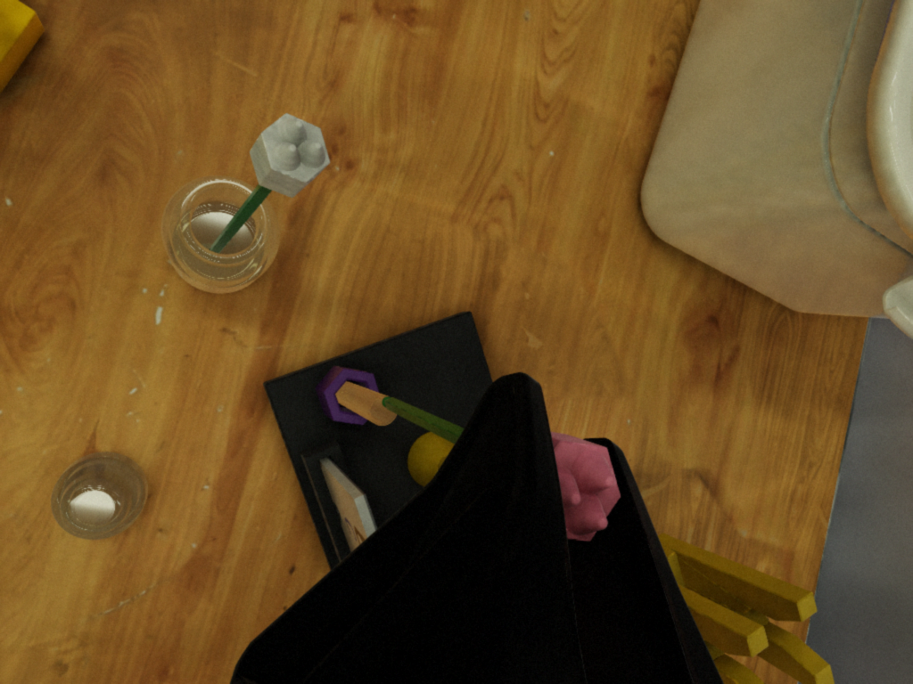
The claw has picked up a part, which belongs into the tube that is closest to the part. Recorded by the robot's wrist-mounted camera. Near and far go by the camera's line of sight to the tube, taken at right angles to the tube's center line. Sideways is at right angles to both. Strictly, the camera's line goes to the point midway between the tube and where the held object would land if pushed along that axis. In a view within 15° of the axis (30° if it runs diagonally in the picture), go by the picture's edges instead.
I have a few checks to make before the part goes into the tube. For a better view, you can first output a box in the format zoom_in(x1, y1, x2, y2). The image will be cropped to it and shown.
zoom_in(340, 350, 440, 450)
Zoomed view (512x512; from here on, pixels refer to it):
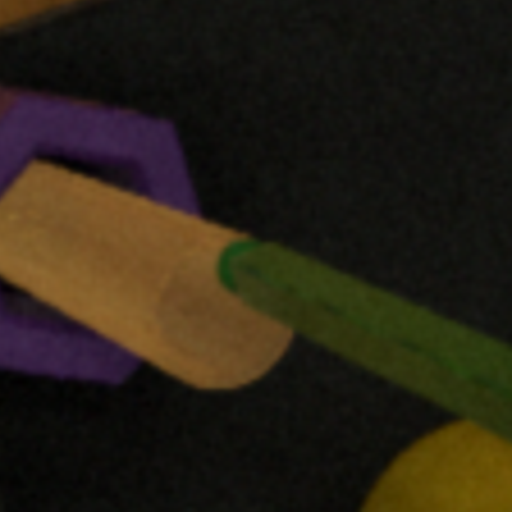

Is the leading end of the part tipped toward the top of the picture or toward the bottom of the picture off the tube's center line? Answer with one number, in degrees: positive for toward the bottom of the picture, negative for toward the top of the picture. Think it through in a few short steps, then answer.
Leading end at x=238, y=263
50 mm back along its center line: x=442, y=361
If it were straight, that would be at x=451, y=349
The difference has a component of 14.4 px toward the bottom of the picture
At about 15.58 px/mm, that's 14.4 / 15.58 = 0.9 mm
Its rear end leans asin(0.9 / 50) = 1° that way, so its leading end points toward the top of the picture
Answer: -1

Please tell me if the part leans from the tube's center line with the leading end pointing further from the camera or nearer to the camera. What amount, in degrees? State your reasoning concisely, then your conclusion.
Leading end at x=238, y=263
50 mm back along its center line: x=442, y=361
If it were straight, that would be at x=451, y=349
The difference has a component of 3.7 px nearer to the camera
At about 14.38 px/mm, that's 3.7 / 14.38 = 0.3 mm
Its rear end leans asin(0.3 / 50) = 0° that way
Answer: 0 deg

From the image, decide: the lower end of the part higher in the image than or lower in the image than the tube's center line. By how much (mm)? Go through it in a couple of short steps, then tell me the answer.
Leading end at x=238, y=263, tube at x=222, y=311
Gap along the axis ≈ 3.6 mm
Pushed straight in, it lands at x=225, y=258
Its miss has a component of 49.3 px toward the top of the picture
Scale that way ≈ 12.58 px/mm
Offset = 49.3 / 12.58 = 3.9 mm
Answer: Higher, 3.9 mm

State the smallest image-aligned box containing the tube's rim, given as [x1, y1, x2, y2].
[158, 245, 286, 376]

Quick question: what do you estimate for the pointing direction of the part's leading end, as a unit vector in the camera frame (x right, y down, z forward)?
[-0.37, -0.04, 0.93]

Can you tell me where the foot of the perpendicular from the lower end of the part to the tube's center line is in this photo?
x=234, y=316
